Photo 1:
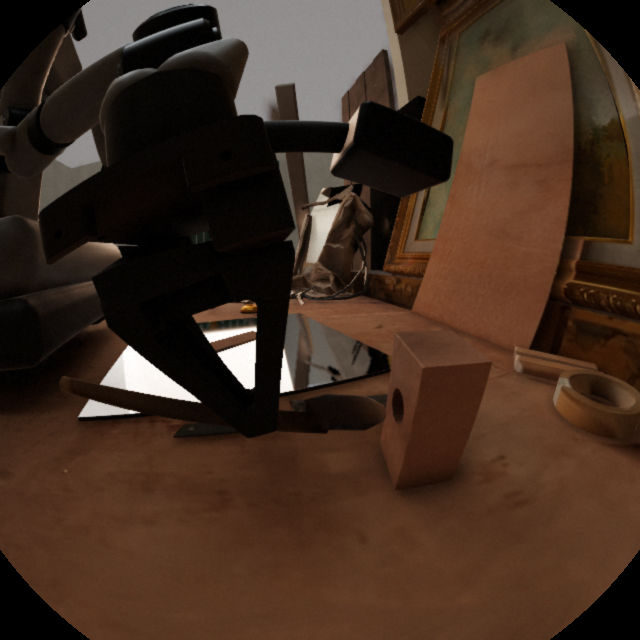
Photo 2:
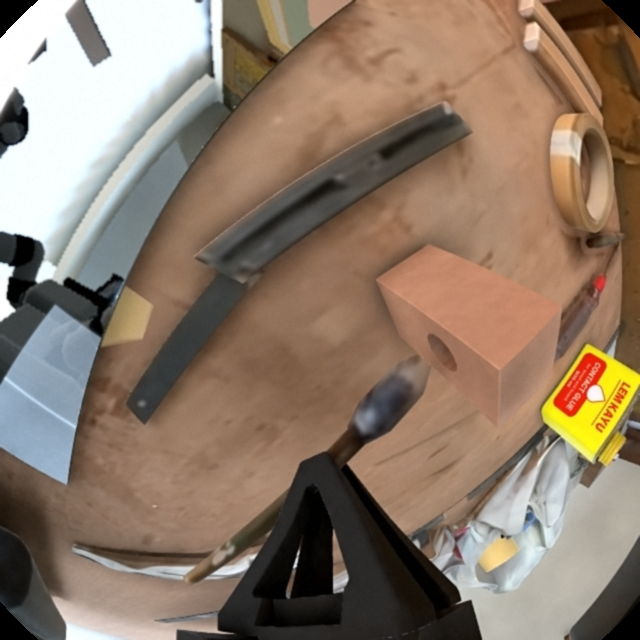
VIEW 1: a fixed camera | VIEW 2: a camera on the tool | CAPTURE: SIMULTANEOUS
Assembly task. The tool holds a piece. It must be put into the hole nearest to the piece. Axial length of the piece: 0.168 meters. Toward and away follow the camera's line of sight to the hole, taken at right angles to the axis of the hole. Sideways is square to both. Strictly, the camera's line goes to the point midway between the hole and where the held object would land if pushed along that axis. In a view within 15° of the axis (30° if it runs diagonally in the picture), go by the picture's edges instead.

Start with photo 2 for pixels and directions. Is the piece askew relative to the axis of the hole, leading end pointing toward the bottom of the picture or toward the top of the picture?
up
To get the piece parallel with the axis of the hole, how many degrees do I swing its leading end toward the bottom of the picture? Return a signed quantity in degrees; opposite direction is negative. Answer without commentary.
+13
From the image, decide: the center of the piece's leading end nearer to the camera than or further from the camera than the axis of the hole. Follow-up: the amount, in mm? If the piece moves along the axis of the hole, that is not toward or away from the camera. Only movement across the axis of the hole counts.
further, 3 mm
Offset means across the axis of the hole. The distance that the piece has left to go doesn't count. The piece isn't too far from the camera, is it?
Yes, it is.
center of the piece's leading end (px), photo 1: [382, 413]
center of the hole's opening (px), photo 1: [397, 406]
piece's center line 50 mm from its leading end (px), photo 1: [285, 410]
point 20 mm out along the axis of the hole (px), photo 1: [360, 409]
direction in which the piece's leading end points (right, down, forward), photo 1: [0.97, 0.12, 0.22]
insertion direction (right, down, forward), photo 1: [1.00, -0.01, 0.03]
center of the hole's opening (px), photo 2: [441, 352]
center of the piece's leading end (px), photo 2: [423, 361]
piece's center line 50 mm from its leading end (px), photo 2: [342, 451]
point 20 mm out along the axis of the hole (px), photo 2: [404, 381]
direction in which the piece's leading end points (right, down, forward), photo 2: [0.69, -0.72, 0.12]
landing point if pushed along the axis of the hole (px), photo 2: [437, 350]
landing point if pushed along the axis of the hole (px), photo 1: [397, 412]
